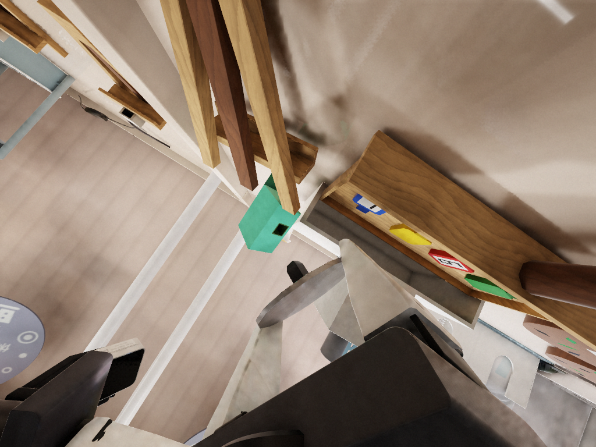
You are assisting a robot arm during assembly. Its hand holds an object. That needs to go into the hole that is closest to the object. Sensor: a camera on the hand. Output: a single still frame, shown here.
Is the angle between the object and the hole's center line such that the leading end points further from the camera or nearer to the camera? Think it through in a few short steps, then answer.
Leading end at (292, 263)
20 mm back along its center line: (306, 286)
If it were straight, that would be at (305, 284)
The difference has a component of 2.5 px further from the camera
At about 0.62 px/mm, that's 2.5 / 0.62 = 4.0 mm
Its back end leans asin(4.0 / 20) = 12° that way, so its leading end points nearer to the camera
Answer: Nearer
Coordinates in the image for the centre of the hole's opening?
(280, 229)
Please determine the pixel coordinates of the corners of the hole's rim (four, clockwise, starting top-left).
(279, 223), (288, 226), (281, 235), (272, 233)
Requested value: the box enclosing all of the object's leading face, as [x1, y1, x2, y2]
[285, 259, 298, 266]
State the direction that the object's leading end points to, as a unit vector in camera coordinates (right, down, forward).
[-0.51, -0.70, 0.50]
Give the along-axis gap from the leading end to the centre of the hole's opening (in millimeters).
35.4
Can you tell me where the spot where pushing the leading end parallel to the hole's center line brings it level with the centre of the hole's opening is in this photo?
(274, 234)
